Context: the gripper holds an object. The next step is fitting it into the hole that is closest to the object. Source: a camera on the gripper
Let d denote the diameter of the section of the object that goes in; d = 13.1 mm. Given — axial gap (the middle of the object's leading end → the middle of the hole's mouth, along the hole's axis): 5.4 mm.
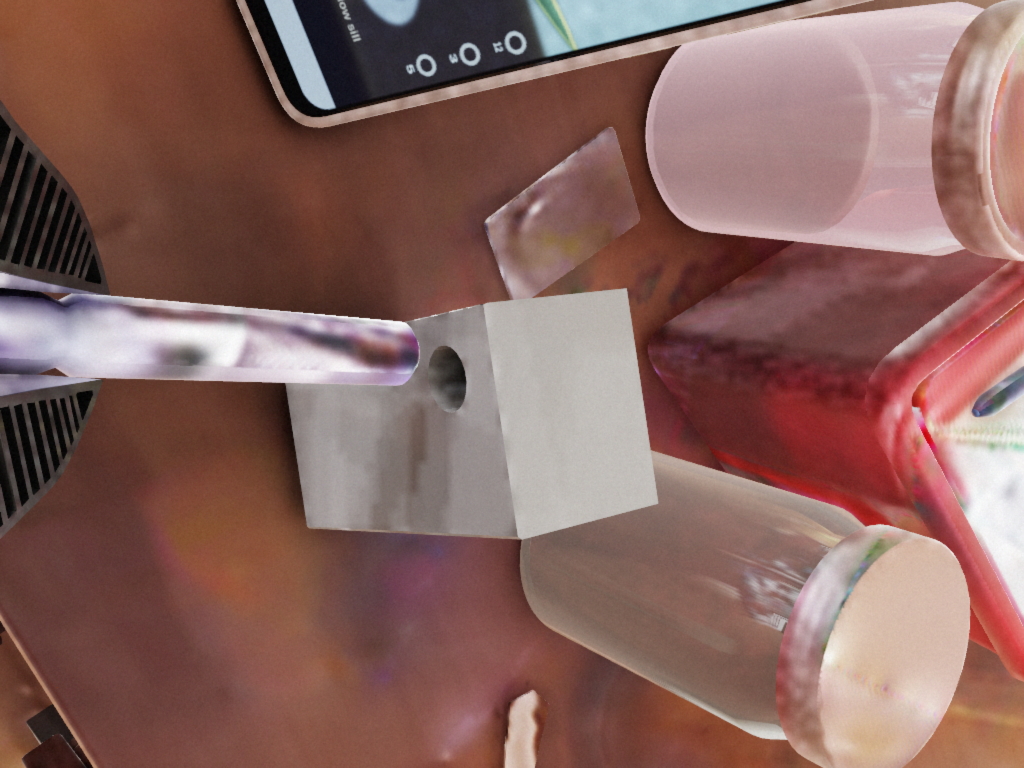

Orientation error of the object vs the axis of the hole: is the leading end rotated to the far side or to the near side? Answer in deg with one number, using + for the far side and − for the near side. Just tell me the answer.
4.4
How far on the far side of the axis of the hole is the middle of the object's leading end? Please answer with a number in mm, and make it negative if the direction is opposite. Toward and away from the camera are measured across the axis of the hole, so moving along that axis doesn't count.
5
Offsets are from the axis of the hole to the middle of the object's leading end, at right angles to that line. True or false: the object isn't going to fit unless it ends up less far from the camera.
True
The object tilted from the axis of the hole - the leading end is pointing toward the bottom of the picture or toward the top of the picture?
down
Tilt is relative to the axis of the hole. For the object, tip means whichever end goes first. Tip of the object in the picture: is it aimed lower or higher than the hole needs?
lower
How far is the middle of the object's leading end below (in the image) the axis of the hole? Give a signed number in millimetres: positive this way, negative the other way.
-6
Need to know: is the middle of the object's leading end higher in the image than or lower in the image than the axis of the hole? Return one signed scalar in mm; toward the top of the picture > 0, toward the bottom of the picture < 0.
6
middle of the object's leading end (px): [408, 354]
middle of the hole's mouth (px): [446, 379]
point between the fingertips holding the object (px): [23, 332]
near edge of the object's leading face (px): [424, 351]
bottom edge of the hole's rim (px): [451, 412]
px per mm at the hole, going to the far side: 2.7
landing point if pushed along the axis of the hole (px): [430, 351]
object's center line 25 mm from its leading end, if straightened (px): [297, 368]
